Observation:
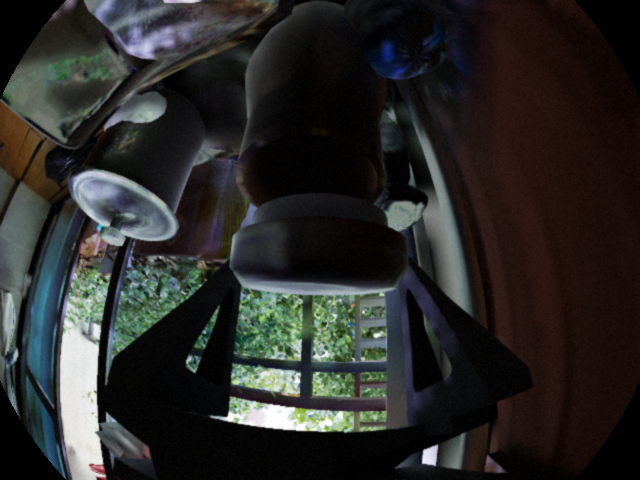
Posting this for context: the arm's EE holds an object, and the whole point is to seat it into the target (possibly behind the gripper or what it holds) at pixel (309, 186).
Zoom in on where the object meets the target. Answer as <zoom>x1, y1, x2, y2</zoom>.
<zoom>220, 70, 520, 370</zoom>
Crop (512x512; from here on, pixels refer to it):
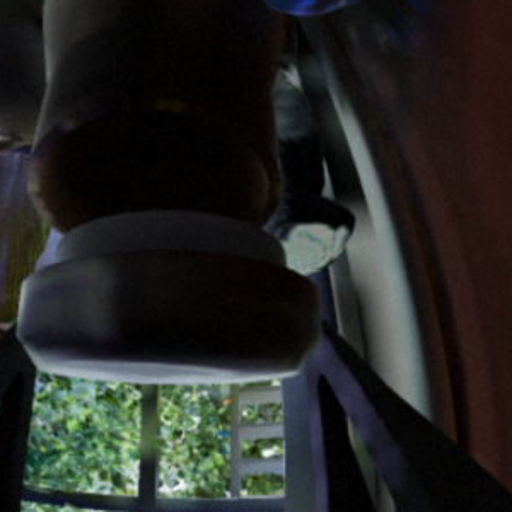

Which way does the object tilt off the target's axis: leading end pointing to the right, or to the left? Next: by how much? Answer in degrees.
1° left

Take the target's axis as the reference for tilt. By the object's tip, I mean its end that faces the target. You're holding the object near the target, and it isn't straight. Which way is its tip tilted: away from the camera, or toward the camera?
toward

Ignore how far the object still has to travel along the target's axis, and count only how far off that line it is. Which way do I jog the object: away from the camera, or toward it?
toward

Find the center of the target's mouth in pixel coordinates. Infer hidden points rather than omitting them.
(153, 198)

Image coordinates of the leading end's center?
(170, 264)

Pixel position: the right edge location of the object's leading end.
(281, 267)

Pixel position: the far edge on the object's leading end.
(166, 295)

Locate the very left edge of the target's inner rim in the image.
(40, 197)

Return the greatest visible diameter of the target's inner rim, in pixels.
229

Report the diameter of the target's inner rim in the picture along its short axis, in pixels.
146

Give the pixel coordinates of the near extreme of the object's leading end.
(176, 210)

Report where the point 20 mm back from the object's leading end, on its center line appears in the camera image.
(169, 332)

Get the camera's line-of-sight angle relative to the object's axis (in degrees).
69

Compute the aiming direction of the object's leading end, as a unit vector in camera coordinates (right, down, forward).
[0.02, -0.96, 0.29]

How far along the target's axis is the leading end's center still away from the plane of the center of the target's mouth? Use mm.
22 mm

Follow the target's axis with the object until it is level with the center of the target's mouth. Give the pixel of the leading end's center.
(171, 202)

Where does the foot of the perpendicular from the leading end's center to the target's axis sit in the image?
(149, 260)
